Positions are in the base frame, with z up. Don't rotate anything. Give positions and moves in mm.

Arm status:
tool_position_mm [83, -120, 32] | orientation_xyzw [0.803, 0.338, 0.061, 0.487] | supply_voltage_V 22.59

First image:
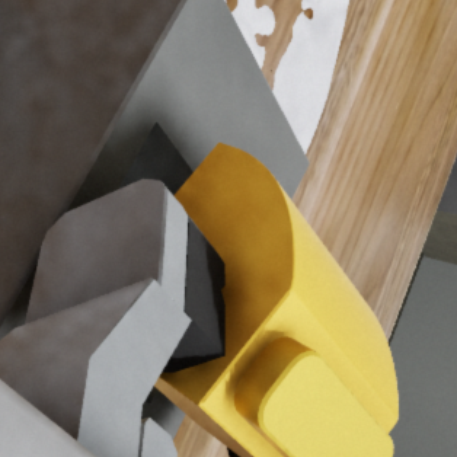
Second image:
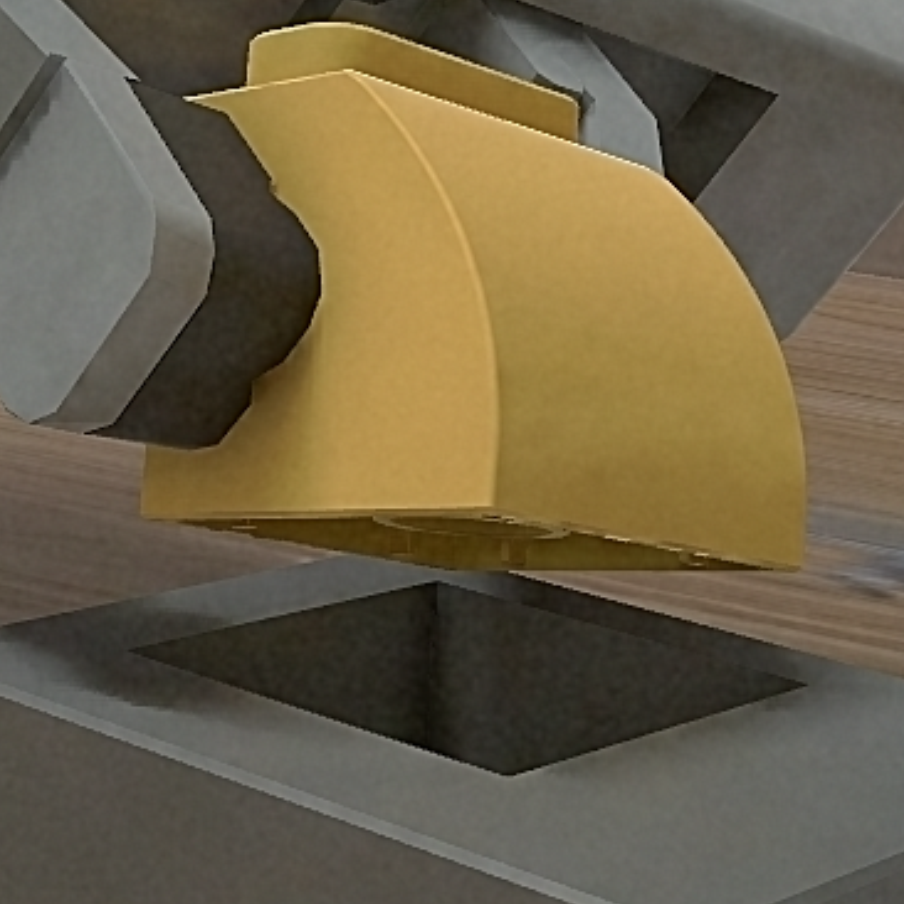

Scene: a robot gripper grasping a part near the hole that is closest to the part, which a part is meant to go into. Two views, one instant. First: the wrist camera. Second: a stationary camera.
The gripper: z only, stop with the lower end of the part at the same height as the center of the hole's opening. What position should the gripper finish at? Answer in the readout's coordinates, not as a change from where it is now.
[83, -120, 23]
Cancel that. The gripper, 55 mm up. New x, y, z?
[83, -120, 87]
